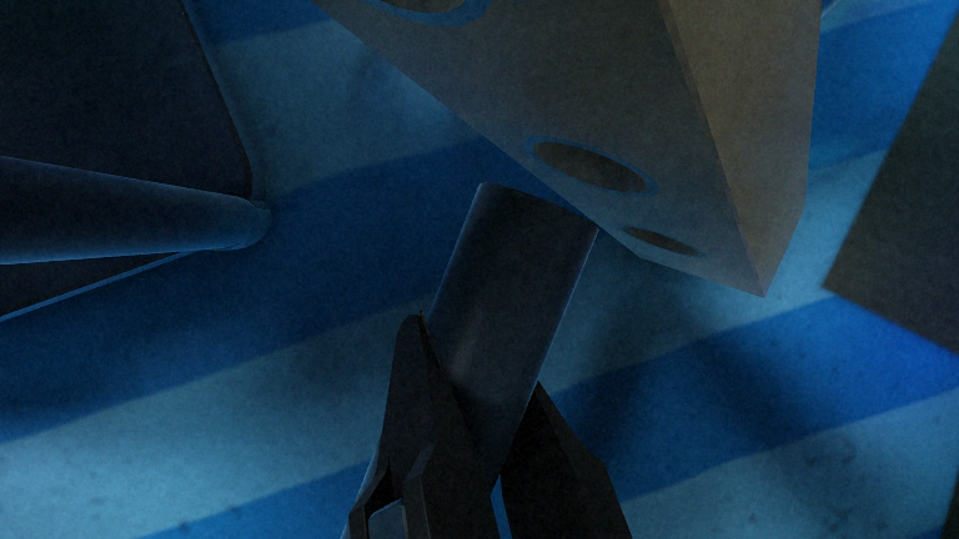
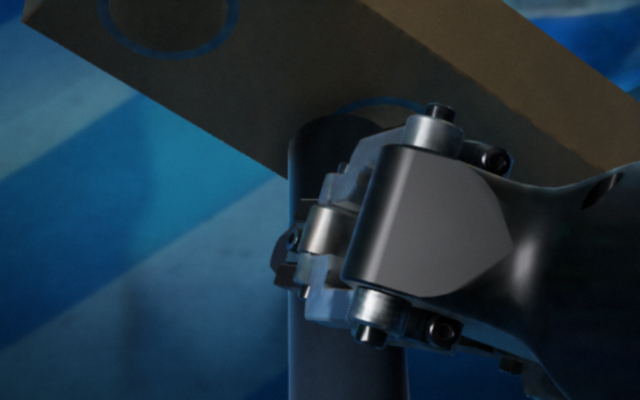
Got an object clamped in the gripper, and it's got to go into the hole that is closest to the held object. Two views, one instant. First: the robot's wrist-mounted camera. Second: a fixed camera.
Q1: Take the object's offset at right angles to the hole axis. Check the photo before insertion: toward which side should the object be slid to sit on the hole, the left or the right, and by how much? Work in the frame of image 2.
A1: The right, 10.9 mm

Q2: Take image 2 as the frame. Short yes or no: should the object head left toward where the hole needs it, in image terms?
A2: No

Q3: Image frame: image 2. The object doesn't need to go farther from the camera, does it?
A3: Yes, it does.

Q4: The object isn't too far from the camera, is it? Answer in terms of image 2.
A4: No, it isn't.

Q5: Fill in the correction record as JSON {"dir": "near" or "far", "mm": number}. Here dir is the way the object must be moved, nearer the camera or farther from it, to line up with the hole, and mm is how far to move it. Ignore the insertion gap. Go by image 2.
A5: {"dir": "far", "mm": 13.3}
